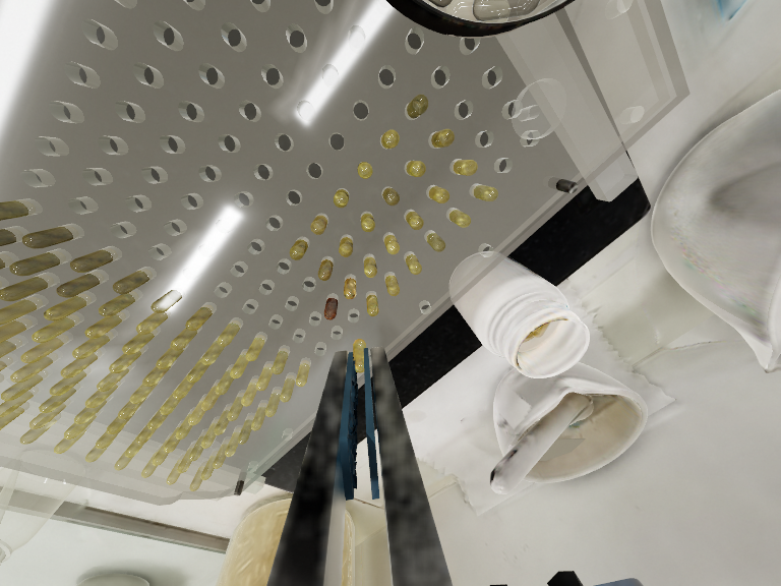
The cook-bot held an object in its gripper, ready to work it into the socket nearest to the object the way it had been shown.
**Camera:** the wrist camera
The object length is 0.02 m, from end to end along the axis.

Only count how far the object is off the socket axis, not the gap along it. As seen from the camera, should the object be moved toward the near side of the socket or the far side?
far
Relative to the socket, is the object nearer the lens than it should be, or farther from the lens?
Nearer
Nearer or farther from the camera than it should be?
nearer
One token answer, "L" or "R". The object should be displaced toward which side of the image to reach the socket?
L
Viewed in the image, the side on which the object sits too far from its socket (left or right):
Right
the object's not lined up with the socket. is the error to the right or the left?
to the right
